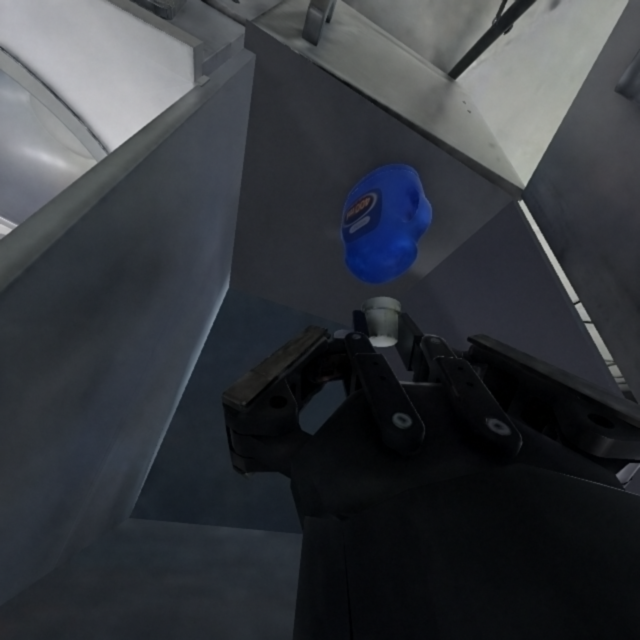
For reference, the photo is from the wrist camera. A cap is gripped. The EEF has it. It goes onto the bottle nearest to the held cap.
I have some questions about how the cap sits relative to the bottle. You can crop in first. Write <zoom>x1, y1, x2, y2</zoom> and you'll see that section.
<zoom>320, 230, 450, 360</zoom>
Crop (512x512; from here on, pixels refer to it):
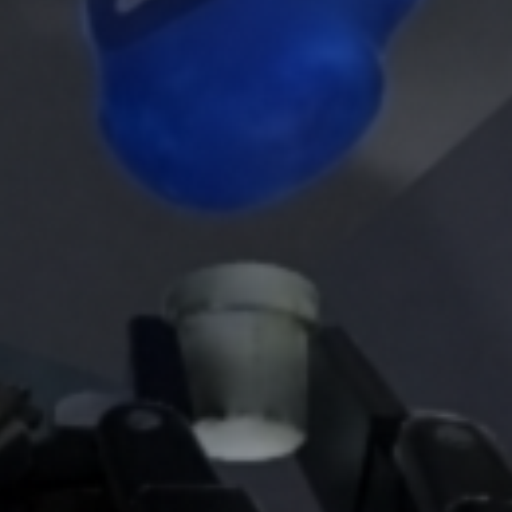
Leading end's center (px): x=238, y=301
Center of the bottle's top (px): x=248, y=177
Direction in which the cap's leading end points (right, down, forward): [0.08, -0.90, 0.43]
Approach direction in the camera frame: [0.12, -0.83, 0.54]
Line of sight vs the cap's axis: 61 degrees
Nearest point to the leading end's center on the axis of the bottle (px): x=252, y=301
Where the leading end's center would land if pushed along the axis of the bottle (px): x=235, y=177
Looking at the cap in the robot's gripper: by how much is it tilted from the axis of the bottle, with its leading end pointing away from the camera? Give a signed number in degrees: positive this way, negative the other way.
-8
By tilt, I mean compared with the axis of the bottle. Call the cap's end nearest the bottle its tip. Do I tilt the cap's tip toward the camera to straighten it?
No.
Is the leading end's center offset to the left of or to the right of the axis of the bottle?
Left
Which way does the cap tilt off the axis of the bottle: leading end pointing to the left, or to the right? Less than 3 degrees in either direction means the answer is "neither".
neither
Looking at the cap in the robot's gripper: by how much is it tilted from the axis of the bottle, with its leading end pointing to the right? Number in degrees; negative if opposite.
0
